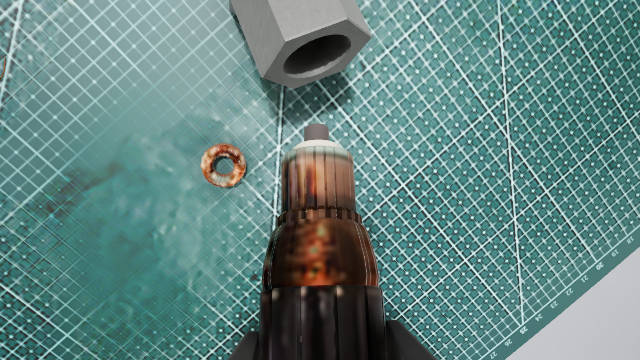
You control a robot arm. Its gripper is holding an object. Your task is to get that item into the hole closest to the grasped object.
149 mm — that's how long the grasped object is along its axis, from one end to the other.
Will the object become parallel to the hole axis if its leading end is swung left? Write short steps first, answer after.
Leading end at (316, 127)
50 mm back along its center line: (322, 320)
If it were straight, that would be at (389, 304)
The difference has a component of 64.8 px left
At about 4.08 px/mm, that's 64.8 / 4.08 = 15.9 mm
Its tail end leans asin(15.9 / 50) = 19° that way, so its leading end points right
Final answer: Yes

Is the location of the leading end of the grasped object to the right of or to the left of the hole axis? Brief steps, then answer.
Leading end at (316, 127), hole at (317, 57)
Gap along the axis ≈ 19.2 mm
Pushed straight in, it lands at (291, 67)
Its miss has a component of 28.1 px left
Scale that way ≈ 3.56 px/mm
Offset = 28.1 / 3.56 = 7.9 mm
Final answer: Left

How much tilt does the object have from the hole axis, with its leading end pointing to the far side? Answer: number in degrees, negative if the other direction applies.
9

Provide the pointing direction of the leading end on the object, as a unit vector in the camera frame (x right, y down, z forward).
[-0.03, -0.95, 0.31]

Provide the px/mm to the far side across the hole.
1.6
